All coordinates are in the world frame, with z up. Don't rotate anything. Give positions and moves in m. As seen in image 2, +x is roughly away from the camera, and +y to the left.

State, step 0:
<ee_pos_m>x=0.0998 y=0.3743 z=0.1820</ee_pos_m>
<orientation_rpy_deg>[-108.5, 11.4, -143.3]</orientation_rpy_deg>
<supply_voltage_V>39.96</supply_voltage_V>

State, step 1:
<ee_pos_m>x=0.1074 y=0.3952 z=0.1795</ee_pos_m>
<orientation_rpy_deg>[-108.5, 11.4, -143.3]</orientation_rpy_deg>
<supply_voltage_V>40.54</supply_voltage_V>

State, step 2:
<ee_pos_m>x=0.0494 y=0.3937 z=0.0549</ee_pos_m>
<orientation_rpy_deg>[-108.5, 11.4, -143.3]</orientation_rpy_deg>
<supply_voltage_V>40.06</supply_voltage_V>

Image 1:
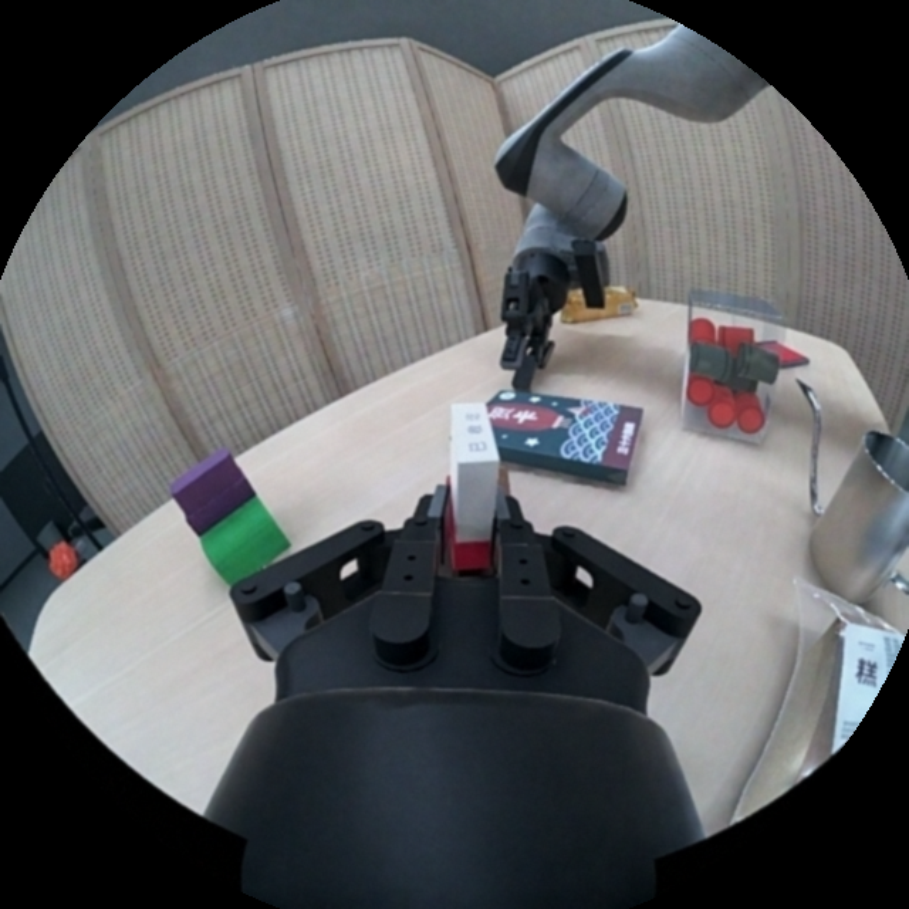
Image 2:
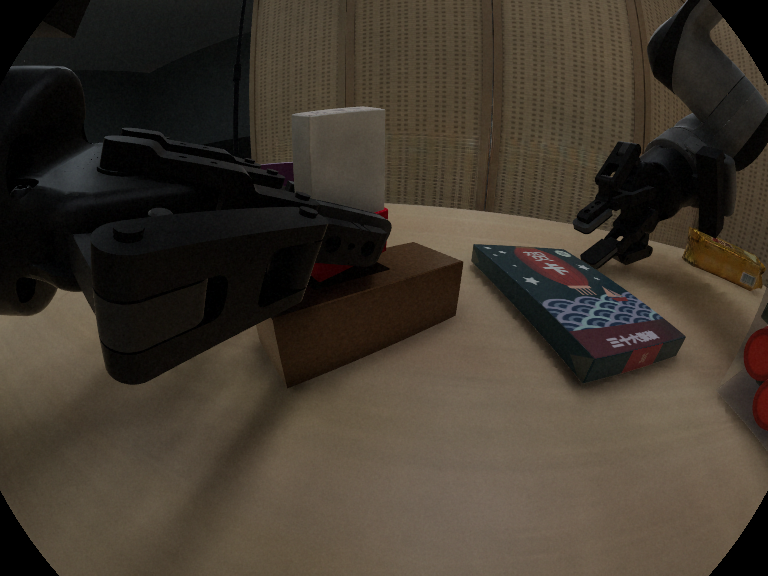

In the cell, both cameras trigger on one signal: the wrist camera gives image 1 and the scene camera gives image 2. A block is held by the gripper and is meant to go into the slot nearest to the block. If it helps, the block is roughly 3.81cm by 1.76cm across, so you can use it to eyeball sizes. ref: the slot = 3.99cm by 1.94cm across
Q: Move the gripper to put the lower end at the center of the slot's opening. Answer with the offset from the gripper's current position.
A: x=-0.0010 y=-0.0003 z=-0.0069

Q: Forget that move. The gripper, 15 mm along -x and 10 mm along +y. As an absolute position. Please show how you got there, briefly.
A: Now at x=0.0494 y=0.3937 z=0.0549
Move by x=-0.0150 y=0.0100 z=0.0000
x: 0.0494 - 0.0150 = 0.0344
y: 0.3937 + 0.0100 = 0.4037
z: 0.0549 + 0.0000 = 0.0549
Final answer: x=0.0344 y=0.4037 z=0.0549
